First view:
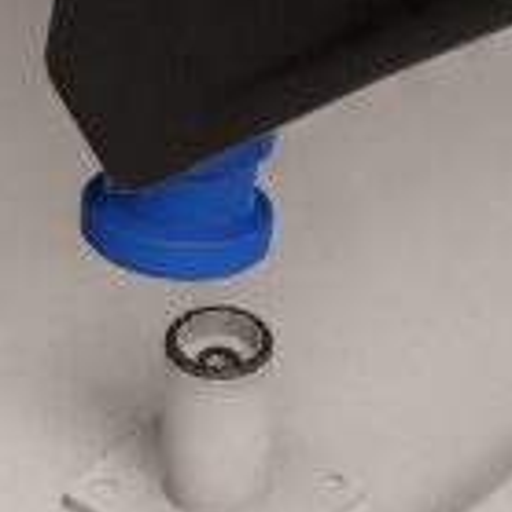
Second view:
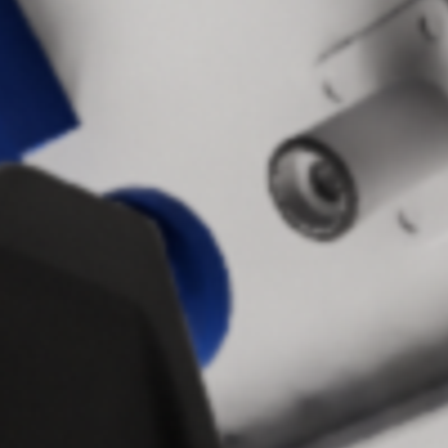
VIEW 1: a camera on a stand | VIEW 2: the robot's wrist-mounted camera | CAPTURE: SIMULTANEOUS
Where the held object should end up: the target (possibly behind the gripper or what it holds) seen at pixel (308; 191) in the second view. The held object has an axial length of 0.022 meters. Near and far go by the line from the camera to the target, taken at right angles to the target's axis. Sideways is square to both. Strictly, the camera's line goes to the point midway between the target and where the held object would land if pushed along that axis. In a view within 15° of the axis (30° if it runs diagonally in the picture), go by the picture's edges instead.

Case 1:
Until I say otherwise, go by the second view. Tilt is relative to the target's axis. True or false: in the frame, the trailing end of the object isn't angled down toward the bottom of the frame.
True

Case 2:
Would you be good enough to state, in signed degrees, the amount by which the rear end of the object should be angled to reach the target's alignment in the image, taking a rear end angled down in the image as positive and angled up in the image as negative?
+4°

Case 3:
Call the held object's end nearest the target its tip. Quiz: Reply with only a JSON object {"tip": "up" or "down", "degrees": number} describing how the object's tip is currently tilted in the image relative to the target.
{"tip": "down", "degrees": 4}

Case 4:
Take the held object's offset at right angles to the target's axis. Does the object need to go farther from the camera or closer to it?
Closer to the camera, by 5.3 mm.

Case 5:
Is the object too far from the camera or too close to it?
Too far from the camera, by 5.3 mm.

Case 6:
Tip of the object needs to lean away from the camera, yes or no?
No

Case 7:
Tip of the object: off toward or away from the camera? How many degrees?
Away, 13°
